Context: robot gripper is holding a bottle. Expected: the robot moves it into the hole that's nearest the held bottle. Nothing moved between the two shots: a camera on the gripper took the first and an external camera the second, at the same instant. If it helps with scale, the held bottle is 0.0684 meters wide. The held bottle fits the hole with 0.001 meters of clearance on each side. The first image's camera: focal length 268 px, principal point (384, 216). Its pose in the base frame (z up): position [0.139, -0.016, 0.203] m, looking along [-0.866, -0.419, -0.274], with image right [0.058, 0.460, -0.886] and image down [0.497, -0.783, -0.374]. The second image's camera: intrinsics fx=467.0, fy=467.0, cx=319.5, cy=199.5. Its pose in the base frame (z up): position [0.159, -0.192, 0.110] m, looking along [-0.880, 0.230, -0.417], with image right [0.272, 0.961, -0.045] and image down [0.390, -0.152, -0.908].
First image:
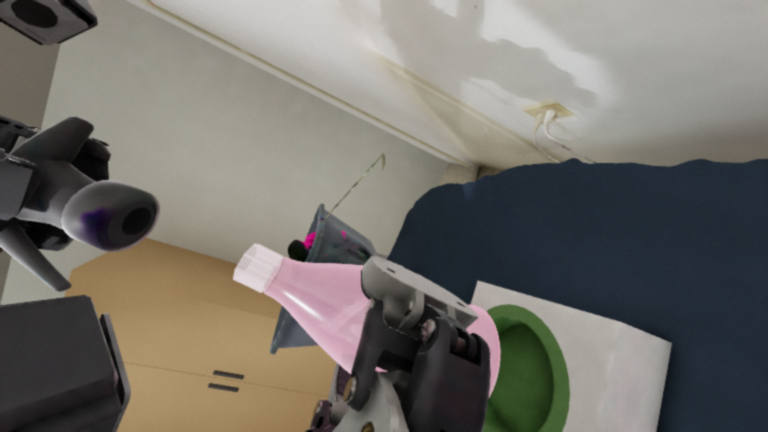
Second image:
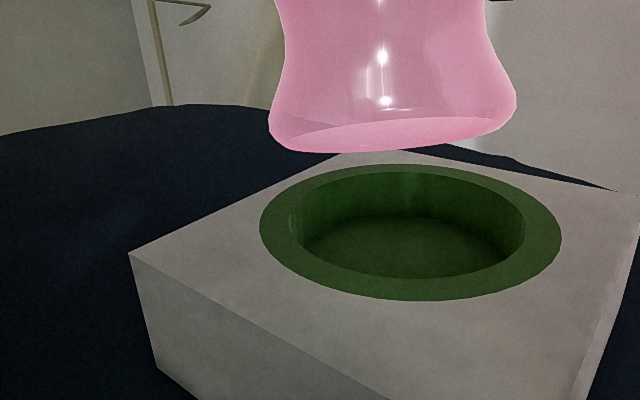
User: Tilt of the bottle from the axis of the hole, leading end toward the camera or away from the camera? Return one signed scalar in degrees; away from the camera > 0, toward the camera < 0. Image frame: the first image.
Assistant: -7

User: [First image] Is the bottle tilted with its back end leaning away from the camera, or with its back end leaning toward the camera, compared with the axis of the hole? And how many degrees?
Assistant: Away, 7°

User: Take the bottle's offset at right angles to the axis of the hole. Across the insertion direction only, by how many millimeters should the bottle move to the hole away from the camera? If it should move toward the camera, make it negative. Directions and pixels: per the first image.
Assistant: -5 mm

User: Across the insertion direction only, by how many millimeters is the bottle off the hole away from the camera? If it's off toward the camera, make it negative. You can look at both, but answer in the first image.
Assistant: +5 mm

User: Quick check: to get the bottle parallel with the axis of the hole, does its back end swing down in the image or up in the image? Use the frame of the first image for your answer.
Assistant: Down

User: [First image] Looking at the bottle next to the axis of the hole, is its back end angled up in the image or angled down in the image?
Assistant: Up
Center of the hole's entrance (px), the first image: (503, 371)
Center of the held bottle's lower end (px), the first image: (467, 360)
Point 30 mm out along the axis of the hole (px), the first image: (467, 361)
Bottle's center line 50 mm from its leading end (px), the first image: (400, 330)
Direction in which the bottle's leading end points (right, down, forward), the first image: [0.89, 0.44, 0.11]
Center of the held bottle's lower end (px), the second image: (388, 131)
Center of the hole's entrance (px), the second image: (402, 213)
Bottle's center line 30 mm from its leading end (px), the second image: (380, 22)
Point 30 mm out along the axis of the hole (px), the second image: (405, 117)
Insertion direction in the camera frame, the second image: [0.04, 0.91, 0.42]
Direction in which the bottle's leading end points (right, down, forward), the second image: [0.11, 0.96, 0.26]
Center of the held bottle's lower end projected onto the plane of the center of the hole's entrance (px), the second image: (387, 210)
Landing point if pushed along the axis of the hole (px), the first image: (497, 368)

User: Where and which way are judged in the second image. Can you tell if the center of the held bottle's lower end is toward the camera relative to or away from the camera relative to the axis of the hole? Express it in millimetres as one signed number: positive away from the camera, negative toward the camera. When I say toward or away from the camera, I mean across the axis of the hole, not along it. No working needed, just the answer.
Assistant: 2

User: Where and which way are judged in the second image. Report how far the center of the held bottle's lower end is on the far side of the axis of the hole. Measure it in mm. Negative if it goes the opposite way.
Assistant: 2
